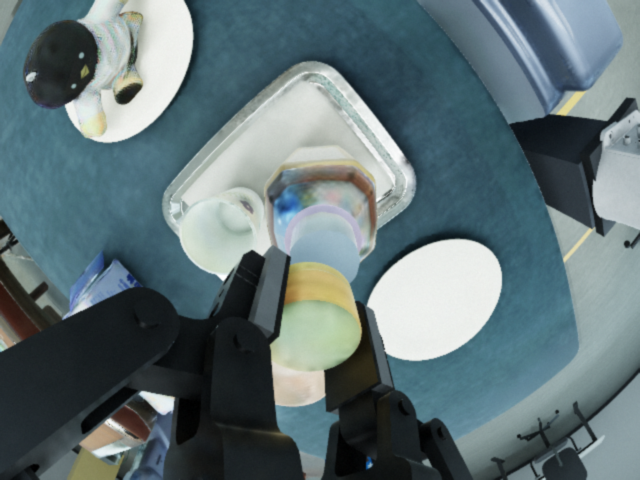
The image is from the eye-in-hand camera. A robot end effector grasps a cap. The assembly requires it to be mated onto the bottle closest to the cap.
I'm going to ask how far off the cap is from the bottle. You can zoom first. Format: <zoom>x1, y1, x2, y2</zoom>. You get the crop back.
<zoom>220, 190, 420, 390</zoom>
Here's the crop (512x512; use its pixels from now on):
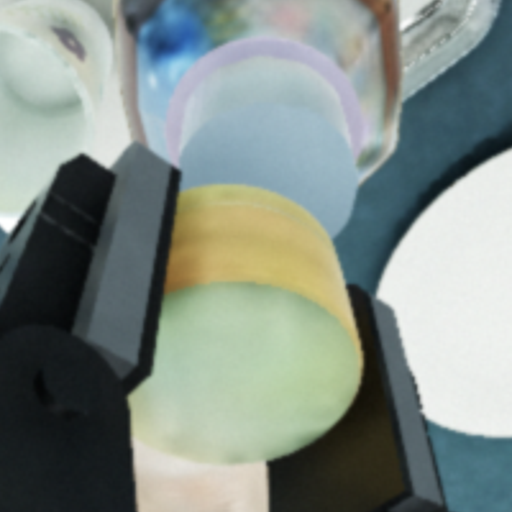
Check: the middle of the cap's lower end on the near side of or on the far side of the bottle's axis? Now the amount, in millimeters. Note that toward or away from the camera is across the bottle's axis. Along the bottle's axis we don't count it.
far side, 9.6 mm
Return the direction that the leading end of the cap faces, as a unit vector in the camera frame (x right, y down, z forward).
[-0.07, -0.41, 0.91]
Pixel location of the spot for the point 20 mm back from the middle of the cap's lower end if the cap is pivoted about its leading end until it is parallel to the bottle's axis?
(220, 383)
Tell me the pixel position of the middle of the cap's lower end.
(224, 283)
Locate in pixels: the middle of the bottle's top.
(267, 187)
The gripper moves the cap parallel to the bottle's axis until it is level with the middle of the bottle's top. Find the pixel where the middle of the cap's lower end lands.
(226, 242)
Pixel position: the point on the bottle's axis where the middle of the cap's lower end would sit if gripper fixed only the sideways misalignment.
(269, 225)
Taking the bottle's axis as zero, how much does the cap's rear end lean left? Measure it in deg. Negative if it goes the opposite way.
-3
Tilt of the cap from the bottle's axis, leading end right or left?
left
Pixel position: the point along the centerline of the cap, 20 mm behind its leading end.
(229, 383)
